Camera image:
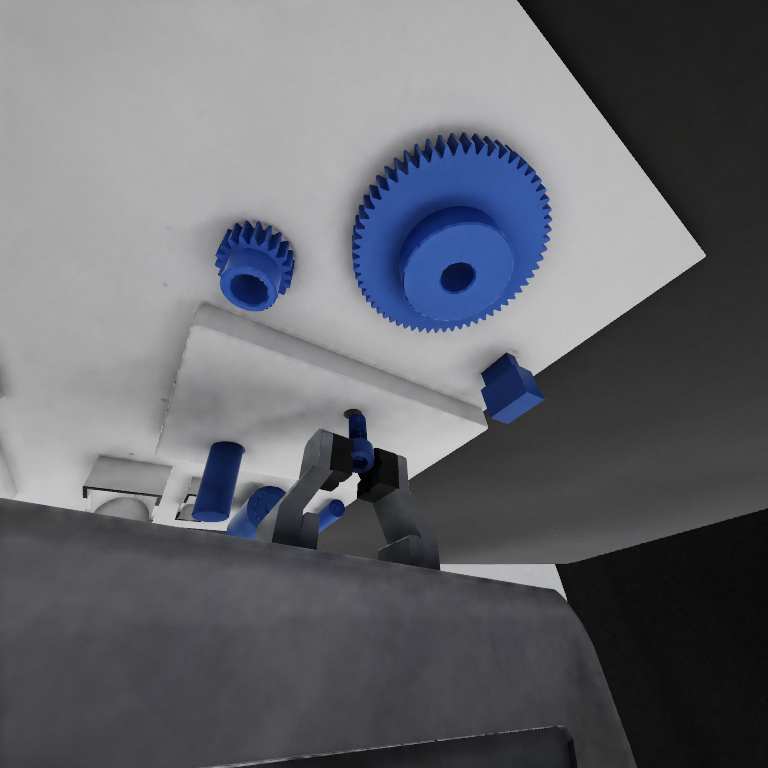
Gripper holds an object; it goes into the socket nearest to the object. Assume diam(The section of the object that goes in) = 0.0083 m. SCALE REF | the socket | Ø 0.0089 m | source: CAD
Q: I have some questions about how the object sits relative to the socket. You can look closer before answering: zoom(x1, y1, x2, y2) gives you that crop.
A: zoom(320, 390, 420, 490)
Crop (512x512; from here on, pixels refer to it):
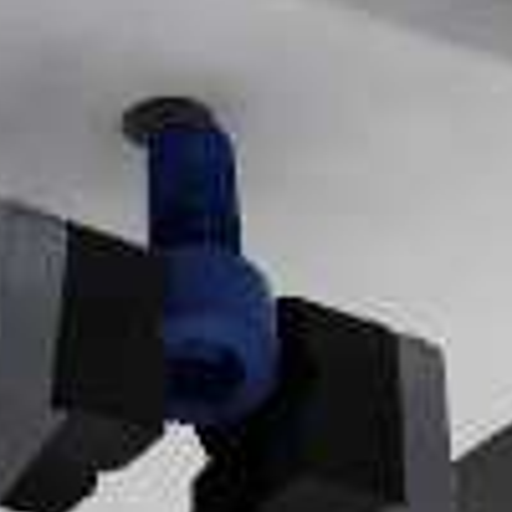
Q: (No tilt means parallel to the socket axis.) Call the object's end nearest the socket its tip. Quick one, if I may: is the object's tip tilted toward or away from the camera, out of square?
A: Away
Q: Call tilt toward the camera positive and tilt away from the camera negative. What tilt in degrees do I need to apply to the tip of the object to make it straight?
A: +18°
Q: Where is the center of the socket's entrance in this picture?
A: (168, 124)
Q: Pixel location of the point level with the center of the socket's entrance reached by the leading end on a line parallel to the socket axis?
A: (189, 122)
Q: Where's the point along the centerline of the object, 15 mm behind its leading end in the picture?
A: (194, 258)
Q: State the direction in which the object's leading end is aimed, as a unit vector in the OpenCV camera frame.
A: [-0.09, -0.53, 0.84]
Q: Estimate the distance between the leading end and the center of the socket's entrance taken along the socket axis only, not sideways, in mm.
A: 3.3
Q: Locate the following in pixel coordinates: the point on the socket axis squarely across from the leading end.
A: (169, 153)
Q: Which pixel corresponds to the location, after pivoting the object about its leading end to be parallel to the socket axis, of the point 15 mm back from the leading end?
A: (195, 292)
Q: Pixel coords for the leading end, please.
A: (190, 151)
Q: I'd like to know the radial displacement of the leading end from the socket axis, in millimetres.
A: 2.0
